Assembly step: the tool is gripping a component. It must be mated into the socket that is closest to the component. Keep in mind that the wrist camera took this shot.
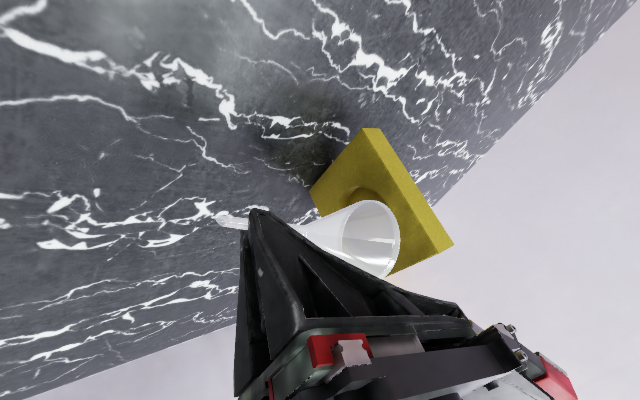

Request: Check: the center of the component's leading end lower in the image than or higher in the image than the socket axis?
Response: lower

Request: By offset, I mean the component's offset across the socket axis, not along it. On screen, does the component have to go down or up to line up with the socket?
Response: Up

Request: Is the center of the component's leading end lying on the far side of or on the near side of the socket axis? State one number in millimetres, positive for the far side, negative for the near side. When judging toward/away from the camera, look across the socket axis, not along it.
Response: -10.0

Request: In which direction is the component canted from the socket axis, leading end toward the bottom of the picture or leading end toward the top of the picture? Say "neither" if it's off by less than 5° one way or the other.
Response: down

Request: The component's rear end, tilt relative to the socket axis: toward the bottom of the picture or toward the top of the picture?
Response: up
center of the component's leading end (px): [367, 240]
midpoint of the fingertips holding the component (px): [270, 220]
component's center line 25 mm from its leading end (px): [340, 237]
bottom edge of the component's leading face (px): [371, 283]
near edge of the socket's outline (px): [391, 213]
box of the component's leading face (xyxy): [341, 200, 400, 283]
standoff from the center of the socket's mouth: 11.4 mm
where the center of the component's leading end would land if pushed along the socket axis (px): [376, 237]
